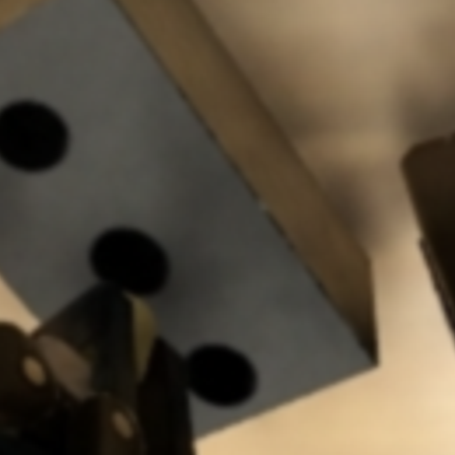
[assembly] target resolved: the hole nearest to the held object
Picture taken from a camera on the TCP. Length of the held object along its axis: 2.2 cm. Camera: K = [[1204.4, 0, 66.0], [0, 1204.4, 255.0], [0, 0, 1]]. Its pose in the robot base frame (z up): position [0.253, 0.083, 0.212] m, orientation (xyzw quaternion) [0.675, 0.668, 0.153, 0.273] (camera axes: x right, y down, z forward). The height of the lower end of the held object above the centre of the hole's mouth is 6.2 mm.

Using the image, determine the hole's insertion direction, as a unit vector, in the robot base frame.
[0.00, 0.00, -1.00]

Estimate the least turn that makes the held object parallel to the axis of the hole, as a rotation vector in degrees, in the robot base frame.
[-7, -6, 0]

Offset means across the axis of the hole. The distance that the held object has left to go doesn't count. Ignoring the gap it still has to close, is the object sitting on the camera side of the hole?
No

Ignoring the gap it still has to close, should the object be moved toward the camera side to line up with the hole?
Yes

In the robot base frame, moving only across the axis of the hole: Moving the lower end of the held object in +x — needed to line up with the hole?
no

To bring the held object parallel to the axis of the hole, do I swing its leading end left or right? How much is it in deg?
left, 6 degrees

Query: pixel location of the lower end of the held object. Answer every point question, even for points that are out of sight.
(123, 315)

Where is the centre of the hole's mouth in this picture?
(129, 263)

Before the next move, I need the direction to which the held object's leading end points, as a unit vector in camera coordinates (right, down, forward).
[0.27, -0.65, 0.71]

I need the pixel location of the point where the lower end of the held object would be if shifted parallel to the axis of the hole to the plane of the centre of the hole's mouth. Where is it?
(127, 294)

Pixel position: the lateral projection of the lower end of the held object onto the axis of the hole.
(125, 283)
